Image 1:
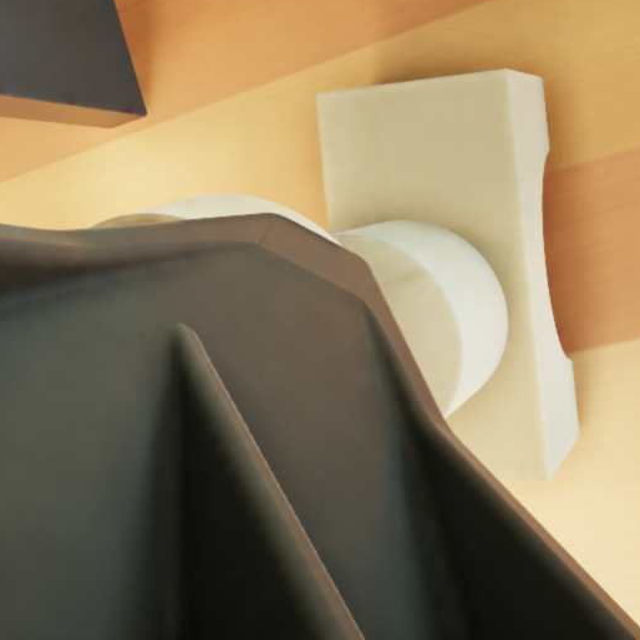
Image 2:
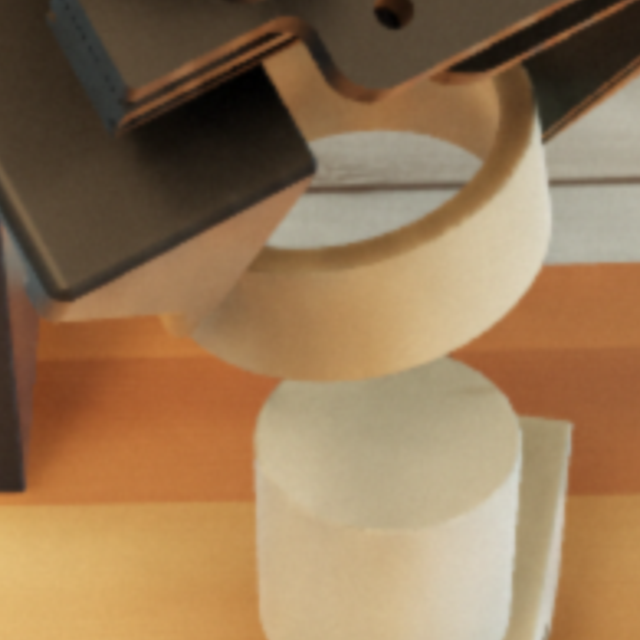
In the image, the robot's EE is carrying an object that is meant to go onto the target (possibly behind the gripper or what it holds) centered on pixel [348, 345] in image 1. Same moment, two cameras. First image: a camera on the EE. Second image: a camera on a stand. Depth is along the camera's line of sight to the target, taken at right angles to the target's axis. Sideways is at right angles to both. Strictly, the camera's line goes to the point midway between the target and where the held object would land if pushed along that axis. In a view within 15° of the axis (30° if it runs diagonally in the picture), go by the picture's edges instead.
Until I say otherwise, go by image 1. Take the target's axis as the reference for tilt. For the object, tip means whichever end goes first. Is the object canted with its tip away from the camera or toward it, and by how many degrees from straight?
Tip toward the camera, 9°
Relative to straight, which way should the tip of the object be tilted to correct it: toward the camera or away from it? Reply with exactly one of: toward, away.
away
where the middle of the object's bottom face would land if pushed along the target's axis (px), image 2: (351, 419)
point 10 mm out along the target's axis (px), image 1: (322, 358)
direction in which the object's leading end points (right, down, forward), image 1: [0.63, -0.11, 0.77]
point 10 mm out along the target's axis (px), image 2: (388, 366)
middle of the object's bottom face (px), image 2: (352, 240)
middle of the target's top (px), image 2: (387, 433)
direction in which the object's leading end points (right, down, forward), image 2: [0.21, 0.68, 0.70]
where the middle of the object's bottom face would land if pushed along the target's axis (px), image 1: (317, 334)
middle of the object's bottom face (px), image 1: (239, 369)
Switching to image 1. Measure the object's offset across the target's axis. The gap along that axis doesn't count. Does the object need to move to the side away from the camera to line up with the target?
No
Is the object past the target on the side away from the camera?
Yes
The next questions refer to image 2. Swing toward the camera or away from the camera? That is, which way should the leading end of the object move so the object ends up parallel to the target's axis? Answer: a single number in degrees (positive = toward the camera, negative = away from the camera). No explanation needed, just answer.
3
